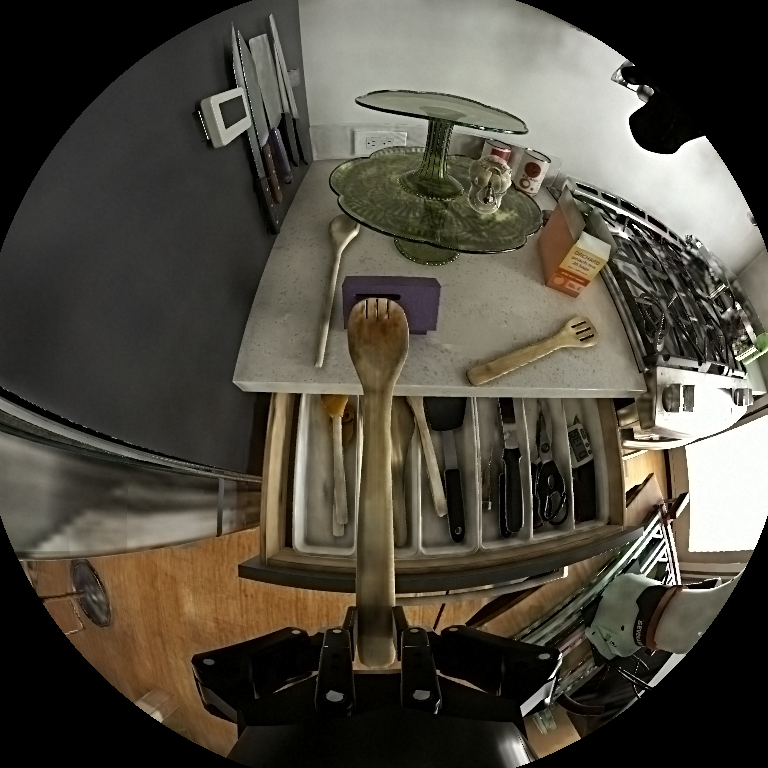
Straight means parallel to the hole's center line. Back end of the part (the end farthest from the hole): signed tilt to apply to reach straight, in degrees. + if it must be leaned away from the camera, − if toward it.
-22°
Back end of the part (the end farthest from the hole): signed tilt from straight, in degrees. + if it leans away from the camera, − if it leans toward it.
22°
